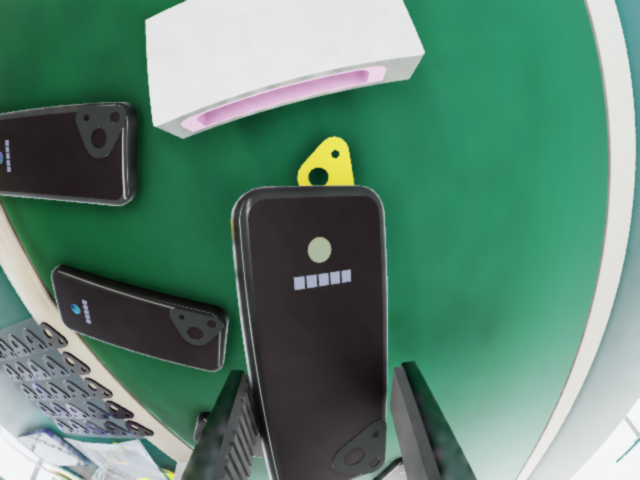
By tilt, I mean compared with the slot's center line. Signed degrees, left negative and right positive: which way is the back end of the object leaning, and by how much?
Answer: -10°

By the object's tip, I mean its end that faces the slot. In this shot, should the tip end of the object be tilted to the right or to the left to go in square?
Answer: It should be tilted to the left.

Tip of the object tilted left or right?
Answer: Right

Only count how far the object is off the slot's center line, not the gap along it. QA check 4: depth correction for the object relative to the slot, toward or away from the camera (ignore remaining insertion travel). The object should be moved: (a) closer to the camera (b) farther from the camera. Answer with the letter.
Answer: a

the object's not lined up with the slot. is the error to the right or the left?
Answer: to the right

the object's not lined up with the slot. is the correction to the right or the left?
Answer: to the left
